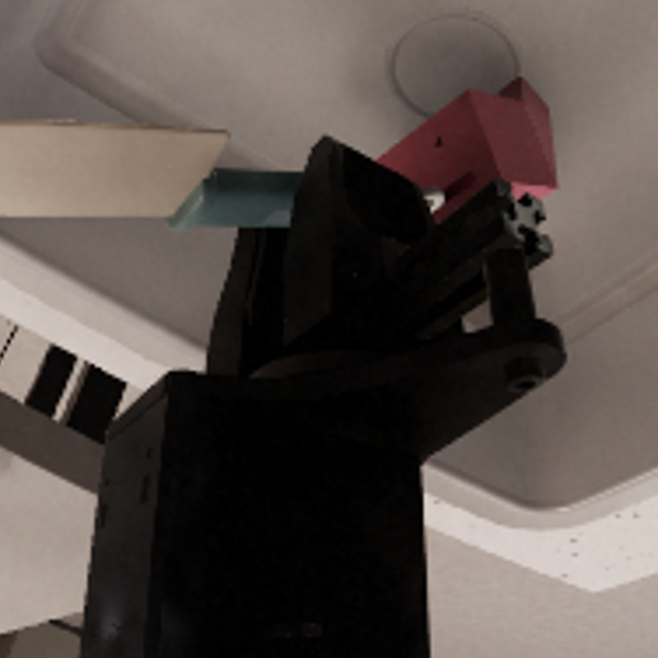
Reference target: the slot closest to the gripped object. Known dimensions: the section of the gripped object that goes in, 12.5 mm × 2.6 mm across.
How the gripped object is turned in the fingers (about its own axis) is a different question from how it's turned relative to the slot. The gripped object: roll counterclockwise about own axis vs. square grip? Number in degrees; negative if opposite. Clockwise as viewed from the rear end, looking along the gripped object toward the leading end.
-1
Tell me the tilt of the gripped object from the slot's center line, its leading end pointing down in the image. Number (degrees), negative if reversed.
-1
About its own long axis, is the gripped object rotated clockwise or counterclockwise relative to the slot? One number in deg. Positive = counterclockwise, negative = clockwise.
5
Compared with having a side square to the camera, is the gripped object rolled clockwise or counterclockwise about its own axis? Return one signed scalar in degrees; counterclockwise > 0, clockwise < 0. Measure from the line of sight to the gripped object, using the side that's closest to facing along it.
33
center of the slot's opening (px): (455, 188)
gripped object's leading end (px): (436, 204)
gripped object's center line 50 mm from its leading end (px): (273, 198)
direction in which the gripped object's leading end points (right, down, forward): [0.78, 0.01, 0.63]
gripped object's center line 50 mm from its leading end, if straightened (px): (270, 192)
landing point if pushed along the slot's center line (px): (453, 205)
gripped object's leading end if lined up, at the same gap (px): (438, 186)
